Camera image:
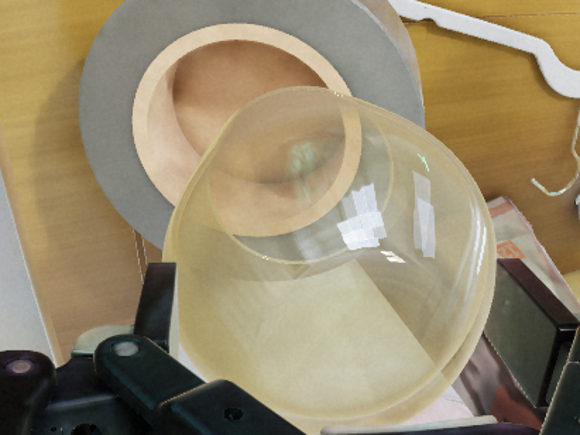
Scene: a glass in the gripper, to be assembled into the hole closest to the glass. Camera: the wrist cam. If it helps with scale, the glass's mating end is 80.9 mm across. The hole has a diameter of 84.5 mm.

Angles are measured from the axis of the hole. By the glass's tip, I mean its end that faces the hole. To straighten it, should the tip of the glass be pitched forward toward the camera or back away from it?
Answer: The tip should be pitched forward toward the camera.

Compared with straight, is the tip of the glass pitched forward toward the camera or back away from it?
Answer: The tip is pitched back away from the camera.

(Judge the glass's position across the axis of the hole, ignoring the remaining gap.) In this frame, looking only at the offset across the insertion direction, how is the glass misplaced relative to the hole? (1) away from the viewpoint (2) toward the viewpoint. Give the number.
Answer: 2

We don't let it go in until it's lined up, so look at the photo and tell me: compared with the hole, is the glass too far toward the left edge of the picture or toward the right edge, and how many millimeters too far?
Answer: Toward the right edge, 26.3 mm

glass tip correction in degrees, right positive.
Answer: 10.7
